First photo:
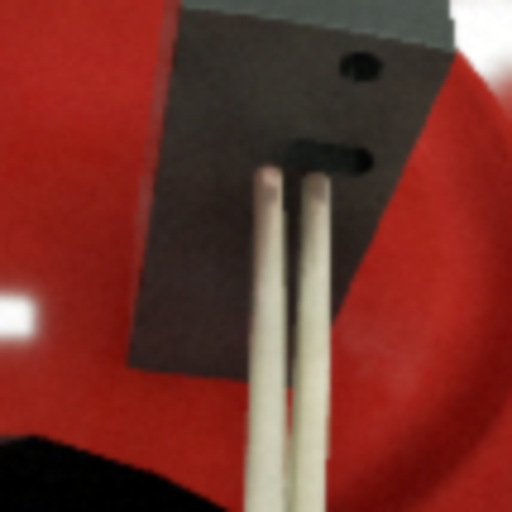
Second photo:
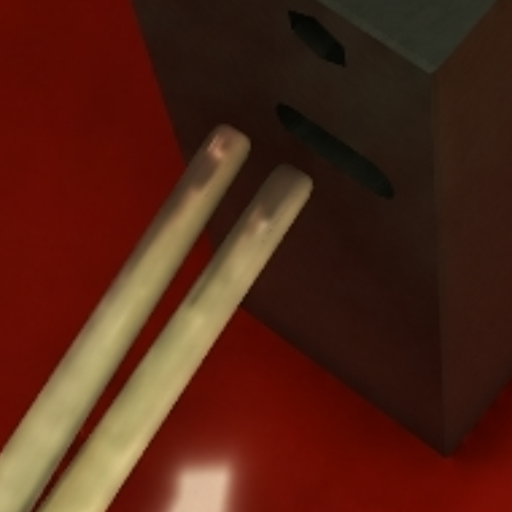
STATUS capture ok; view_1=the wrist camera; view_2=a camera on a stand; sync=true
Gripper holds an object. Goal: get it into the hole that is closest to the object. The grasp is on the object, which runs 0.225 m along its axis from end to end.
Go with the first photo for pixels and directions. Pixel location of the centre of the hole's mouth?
(328, 157)

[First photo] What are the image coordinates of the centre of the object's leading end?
(292, 171)

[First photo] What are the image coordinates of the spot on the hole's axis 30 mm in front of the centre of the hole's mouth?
(336, 327)

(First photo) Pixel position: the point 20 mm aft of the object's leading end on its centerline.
(291, 302)

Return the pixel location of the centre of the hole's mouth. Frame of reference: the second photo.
(334, 151)

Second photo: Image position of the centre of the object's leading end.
(268, 150)

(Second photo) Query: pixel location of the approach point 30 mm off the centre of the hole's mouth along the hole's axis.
(106, 414)

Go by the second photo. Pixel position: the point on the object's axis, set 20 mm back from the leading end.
(144, 342)

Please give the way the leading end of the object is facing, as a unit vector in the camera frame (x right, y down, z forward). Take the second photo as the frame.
[0.54, -0.84, -0.01]

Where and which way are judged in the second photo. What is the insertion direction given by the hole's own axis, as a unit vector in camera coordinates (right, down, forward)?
[0.62, -0.73, 0.28]

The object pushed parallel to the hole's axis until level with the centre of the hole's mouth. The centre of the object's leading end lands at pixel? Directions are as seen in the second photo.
(290, 125)

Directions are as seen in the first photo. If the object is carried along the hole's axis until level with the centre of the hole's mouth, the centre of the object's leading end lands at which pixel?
(291, 156)

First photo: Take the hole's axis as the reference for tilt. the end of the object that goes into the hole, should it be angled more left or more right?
left

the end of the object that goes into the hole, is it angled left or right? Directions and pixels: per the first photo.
right

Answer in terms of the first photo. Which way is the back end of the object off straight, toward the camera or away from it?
Away from the camera, by 18°.

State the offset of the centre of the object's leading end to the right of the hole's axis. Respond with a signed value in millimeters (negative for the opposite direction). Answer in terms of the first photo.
-5.2

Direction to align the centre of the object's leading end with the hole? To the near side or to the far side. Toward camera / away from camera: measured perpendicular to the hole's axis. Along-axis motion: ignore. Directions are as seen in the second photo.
near side
